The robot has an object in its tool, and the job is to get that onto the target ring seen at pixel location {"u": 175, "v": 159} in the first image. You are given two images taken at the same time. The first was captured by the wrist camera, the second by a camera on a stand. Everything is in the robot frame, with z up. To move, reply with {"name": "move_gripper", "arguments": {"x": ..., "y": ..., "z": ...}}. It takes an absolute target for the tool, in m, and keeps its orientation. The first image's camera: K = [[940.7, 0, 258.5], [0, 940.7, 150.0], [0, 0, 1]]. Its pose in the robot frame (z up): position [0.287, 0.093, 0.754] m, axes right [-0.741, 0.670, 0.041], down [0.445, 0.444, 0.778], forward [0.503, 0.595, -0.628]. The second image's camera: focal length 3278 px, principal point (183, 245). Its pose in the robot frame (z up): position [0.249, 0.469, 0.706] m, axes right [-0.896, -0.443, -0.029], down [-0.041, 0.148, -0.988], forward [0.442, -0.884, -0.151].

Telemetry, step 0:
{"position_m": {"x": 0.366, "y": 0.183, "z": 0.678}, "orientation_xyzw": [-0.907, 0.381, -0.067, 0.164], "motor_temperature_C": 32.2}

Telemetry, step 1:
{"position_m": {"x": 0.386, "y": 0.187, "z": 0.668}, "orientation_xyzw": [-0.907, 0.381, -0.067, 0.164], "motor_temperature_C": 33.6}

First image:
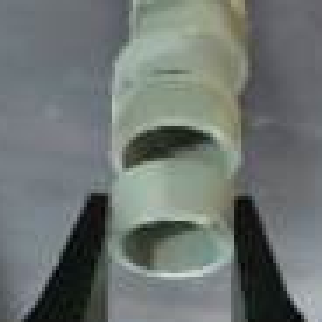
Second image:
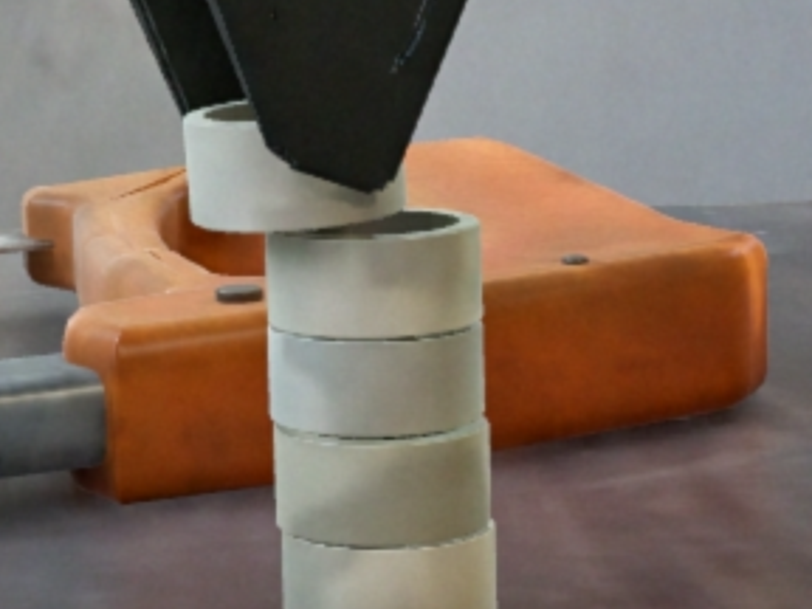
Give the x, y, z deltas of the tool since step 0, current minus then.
{"x": 0.020, "y": 0.004, "z": -0.010}
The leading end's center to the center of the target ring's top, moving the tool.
{"name": "move_gripper", "arguments": {"x": 0.380, "y": 0.182, "z": 0.667}}
